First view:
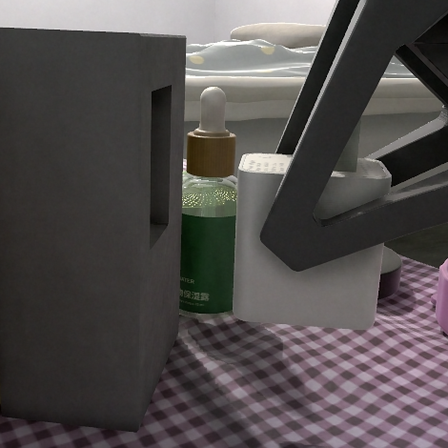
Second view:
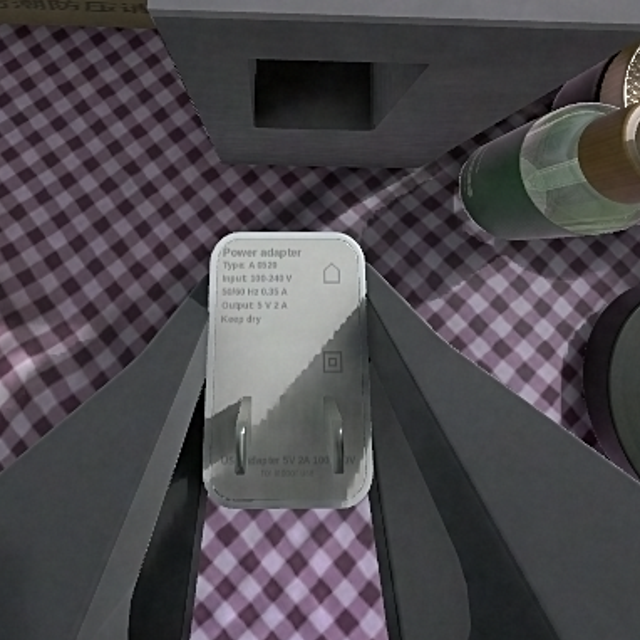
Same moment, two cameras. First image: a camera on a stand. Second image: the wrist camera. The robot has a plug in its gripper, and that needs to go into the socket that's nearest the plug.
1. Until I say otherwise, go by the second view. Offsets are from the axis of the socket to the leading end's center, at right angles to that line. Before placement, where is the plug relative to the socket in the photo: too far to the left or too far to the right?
It's too far to the left.

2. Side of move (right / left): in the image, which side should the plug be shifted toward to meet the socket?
Right

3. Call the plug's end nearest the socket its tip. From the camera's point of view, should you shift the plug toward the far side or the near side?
The near side
